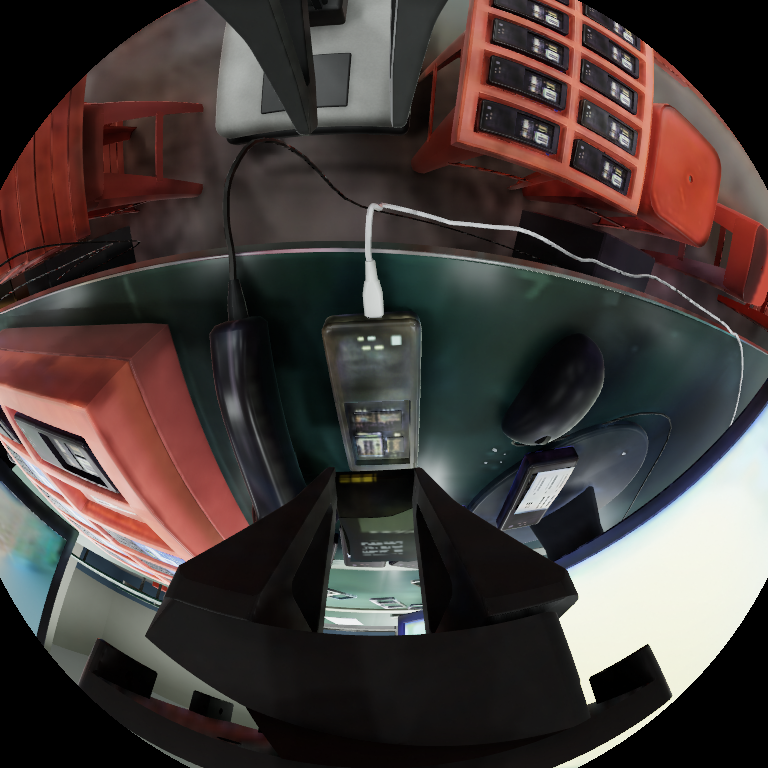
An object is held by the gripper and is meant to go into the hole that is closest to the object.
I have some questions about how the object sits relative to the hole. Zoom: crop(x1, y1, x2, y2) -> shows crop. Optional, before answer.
crop(260, 340, 530, 610)
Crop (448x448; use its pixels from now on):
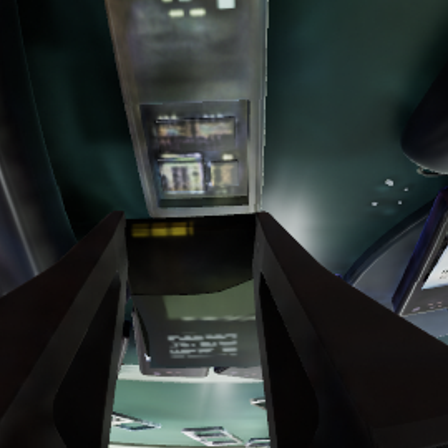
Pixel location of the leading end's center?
[196, 288]
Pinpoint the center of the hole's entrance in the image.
[199, 160]
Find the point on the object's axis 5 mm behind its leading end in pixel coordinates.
[196, 301]
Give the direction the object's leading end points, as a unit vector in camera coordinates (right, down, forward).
[-0.01, -0.38, 0.92]
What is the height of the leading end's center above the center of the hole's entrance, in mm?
57
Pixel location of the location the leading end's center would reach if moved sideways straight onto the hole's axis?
[199, 303]
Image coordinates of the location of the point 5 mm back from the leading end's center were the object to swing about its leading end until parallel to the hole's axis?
[196, 304]
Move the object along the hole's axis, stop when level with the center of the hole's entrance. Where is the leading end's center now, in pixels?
[197, 141]
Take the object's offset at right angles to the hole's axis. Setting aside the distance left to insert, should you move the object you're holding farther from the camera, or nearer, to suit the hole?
Farther
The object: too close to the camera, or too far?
Too close
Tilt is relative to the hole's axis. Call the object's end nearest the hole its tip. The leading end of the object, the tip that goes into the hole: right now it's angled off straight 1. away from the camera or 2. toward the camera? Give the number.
1
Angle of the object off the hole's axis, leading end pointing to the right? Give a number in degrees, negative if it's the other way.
0
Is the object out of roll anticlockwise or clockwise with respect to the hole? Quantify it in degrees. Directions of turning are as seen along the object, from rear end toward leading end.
0°
